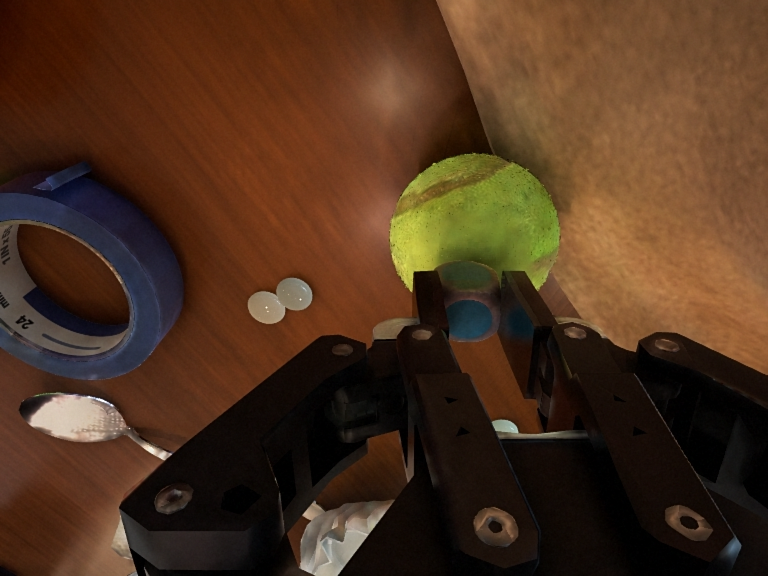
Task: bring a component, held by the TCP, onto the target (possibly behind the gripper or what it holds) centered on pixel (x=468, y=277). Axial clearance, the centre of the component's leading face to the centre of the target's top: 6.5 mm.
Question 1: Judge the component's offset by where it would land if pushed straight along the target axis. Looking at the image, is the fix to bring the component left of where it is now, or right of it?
The fix is to bring it right.
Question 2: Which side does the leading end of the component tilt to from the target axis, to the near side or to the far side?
Far side
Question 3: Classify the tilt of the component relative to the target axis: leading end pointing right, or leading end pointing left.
Left
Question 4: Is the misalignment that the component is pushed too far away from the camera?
No
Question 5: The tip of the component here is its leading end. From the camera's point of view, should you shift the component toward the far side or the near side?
The far side
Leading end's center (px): (461, 283)
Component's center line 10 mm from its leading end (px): (465, 299)
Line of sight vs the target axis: 30.8 degrees
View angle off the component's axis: 30.6 degrees
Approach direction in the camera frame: [0.18, -0.53, 0.83]
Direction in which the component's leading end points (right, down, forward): [0.00, -0.50, 0.87]
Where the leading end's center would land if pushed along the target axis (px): (462, 273)
